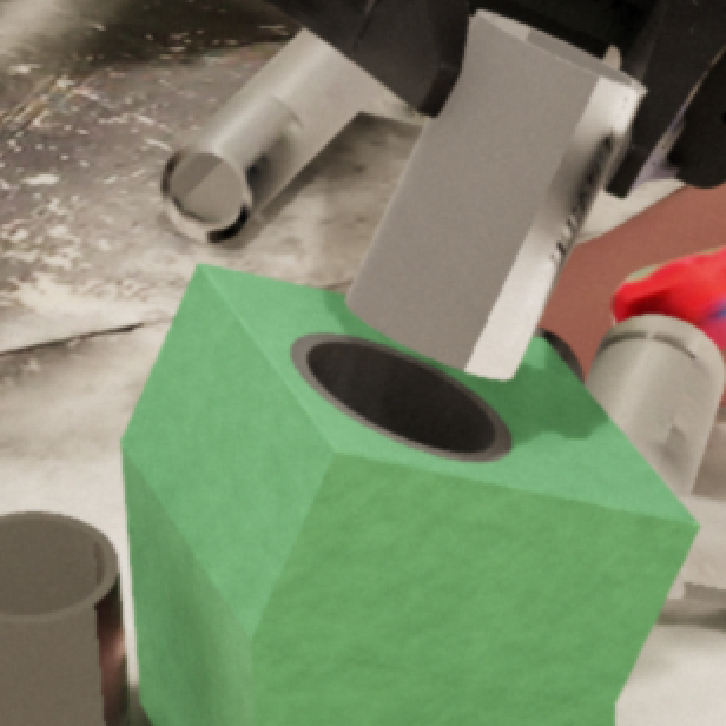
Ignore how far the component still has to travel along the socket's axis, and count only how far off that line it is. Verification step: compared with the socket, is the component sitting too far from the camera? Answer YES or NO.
NO
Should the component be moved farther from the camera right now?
Yes
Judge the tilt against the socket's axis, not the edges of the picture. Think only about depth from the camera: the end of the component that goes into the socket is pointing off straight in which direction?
Toward the camera
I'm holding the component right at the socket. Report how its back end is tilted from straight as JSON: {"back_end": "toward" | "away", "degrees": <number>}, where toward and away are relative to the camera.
{"back_end": "away", "degrees": 10}
